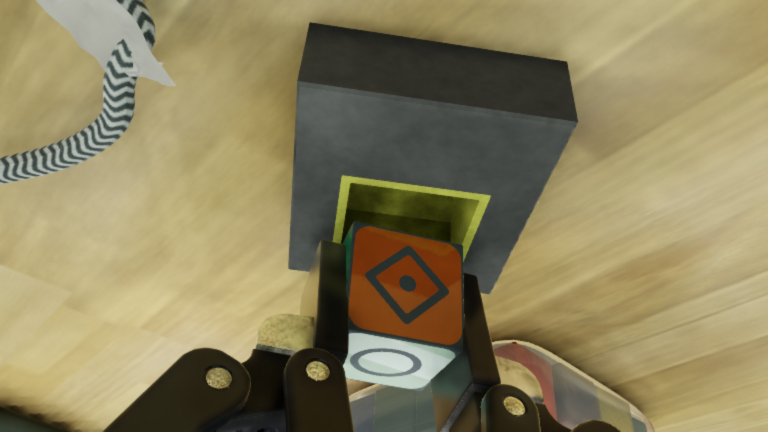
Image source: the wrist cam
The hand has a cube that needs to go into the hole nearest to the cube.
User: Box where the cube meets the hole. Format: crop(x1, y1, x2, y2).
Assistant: crop(200, 110, 480, 390)
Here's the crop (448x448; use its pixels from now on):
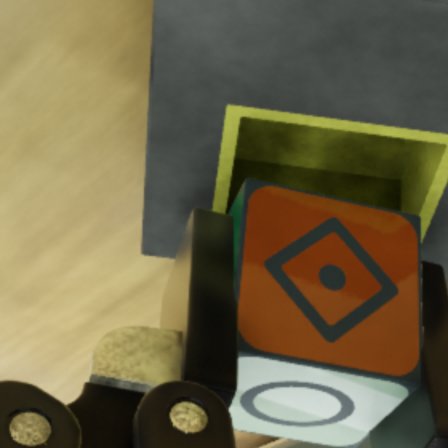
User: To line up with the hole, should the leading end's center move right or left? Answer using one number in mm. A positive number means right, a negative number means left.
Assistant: +3
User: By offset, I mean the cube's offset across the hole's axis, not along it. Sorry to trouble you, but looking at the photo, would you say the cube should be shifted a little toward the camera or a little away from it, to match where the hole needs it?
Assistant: toward
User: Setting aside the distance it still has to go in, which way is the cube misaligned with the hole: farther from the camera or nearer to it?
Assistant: Farther
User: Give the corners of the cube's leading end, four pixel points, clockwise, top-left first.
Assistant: (246, 176), (421, 215), (357, 295), (201, 263)
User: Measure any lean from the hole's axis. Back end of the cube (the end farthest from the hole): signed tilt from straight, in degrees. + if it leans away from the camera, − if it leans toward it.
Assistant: 3.5°
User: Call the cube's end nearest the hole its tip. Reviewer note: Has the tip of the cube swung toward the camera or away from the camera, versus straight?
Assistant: The tip has swung 3.5° toward the camera.
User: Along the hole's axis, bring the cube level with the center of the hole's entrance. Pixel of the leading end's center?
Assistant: (307, 221)
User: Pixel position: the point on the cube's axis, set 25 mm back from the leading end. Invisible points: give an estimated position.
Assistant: (298, 379)
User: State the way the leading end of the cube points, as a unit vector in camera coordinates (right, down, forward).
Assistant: [0.05, -0.82, 0.57]
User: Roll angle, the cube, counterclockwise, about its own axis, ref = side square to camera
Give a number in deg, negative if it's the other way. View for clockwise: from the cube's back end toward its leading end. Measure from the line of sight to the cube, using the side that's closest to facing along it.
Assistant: -16.5
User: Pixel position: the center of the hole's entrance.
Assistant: (327, 192)
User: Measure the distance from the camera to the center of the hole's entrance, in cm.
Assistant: 17.3 cm
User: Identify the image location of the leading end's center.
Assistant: (306, 240)
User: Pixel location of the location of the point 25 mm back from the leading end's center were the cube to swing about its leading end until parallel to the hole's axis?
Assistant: (298, 374)
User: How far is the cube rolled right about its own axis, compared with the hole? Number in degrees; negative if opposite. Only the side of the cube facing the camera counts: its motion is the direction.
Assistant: +9.8
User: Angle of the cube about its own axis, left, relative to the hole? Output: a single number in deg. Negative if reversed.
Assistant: -9.8
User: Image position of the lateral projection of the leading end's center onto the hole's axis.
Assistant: (326, 211)
